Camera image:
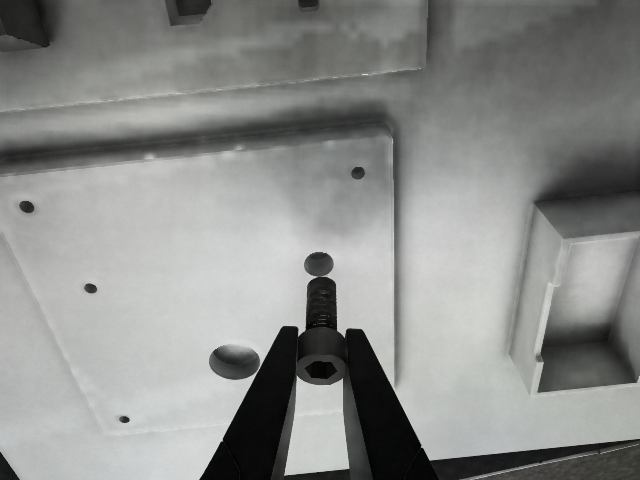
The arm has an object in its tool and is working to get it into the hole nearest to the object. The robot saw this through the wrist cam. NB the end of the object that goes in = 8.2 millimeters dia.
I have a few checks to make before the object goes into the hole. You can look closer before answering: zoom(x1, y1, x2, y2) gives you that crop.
zoom(230, 190, 430, 390)
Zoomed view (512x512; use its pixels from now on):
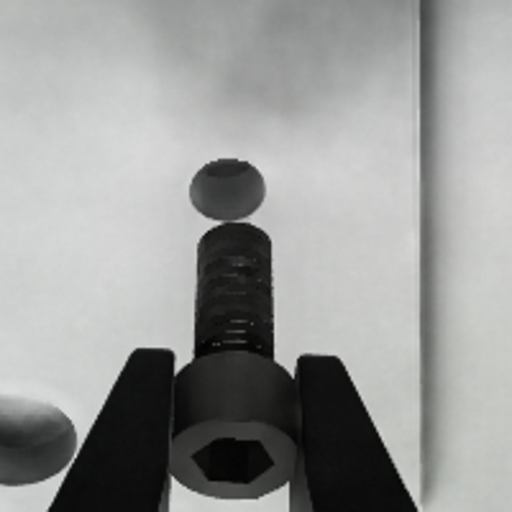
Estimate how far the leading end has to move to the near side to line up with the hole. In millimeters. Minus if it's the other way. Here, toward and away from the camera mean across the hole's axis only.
-1.9
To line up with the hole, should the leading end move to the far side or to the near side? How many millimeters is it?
far side, 1.9 mm
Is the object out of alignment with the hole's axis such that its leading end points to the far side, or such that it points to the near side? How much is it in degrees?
near side, 6 deg
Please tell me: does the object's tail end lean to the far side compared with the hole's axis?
yes
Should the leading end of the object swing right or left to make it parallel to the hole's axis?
left
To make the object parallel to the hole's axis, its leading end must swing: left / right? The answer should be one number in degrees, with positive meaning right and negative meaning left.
-4
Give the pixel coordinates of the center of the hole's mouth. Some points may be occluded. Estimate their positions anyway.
(227, 191)
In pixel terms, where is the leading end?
(234, 245)
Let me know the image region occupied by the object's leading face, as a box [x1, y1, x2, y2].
[197, 218, 271, 271]
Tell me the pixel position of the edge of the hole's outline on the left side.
(190, 194)
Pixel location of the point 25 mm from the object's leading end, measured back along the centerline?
(233, 431)
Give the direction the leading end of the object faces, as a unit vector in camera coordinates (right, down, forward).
[0.01, -0.64, 0.77]
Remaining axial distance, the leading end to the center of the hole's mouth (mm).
12.9 mm
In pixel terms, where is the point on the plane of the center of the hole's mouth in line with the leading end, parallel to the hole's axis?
(228, 177)
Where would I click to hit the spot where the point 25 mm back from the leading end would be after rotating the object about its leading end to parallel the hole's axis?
(250, 411)
